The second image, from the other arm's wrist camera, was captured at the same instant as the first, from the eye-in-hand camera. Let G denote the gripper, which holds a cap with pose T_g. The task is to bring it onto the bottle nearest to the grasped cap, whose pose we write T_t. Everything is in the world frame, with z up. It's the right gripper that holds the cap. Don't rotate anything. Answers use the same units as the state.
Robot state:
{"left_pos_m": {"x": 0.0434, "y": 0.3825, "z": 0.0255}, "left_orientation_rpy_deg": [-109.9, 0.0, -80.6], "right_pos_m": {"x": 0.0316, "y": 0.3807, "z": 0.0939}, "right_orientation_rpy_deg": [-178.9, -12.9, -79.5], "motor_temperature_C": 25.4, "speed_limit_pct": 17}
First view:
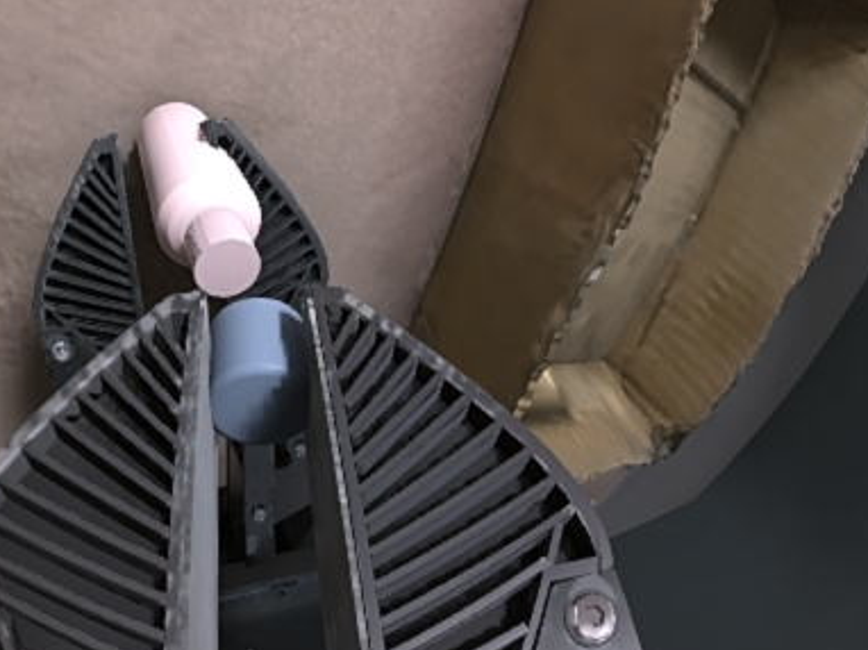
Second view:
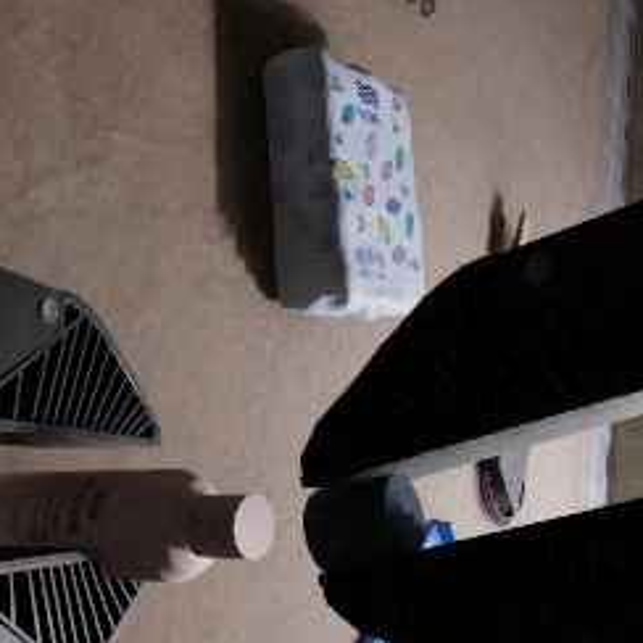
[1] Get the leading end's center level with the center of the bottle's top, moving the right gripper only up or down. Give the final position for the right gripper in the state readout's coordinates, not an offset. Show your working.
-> Now at {"x": 0.0316, "y": 0.3807, "z": 0.0939}
Move by {"x": 0.0000, "y": 0.0000, "z": -0.0162}
x: 0.0316 + 0.0000 = 0.0316
y: 0.3807 + 0.0000 = 0.3807
z: 0.0939 - 0.0162 = 0.0777
Answer: {"x": 0.0316, "y": 0.3807, "z": 0.0777}
